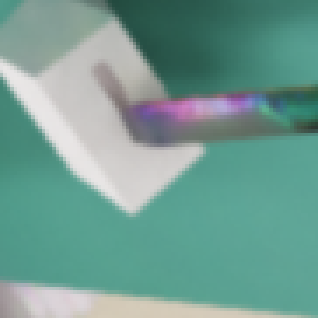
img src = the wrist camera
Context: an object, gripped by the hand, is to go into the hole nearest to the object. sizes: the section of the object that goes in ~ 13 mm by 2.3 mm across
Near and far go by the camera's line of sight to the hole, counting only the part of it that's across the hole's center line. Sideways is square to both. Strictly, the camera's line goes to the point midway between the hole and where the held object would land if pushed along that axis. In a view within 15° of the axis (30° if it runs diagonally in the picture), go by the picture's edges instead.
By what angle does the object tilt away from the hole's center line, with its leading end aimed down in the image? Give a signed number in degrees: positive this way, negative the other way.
20

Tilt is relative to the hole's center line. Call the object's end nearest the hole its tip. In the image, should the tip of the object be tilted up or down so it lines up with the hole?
up

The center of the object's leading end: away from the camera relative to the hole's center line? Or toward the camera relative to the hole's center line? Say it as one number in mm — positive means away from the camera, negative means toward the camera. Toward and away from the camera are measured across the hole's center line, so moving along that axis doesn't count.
8

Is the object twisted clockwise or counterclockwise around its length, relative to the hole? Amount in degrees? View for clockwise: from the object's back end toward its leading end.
clockwise, 12°

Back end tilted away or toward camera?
away

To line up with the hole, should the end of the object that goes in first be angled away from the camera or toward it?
away

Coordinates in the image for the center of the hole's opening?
(111, 86)

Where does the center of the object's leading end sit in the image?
(128, 126)

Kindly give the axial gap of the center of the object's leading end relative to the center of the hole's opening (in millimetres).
5 mm

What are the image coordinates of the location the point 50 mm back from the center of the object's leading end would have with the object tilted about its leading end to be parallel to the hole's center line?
(217, 177)

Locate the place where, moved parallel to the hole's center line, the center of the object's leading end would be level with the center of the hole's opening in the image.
(121, 122)
